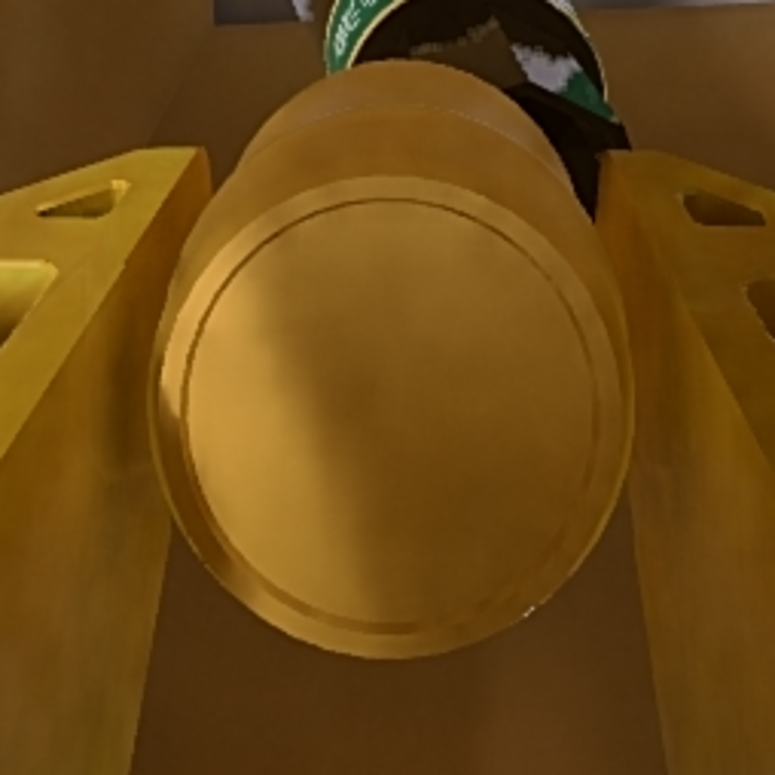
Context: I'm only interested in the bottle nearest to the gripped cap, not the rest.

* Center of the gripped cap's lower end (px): (401, 237)
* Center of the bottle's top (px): (515, 221)
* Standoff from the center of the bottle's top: 4.0 mm
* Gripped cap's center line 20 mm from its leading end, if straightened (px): (417, 358)
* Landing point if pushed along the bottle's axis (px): (398, 218)
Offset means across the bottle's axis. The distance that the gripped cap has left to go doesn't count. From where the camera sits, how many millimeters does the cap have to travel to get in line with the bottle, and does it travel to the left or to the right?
11.2 mm, to the right
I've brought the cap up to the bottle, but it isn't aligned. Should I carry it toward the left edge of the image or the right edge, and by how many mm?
The right edge, 11.2 mm
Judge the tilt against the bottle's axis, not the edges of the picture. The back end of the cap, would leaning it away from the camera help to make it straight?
Yes
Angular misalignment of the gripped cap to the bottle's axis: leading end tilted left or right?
Right
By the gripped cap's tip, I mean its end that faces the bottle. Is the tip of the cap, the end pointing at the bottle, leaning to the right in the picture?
Yes
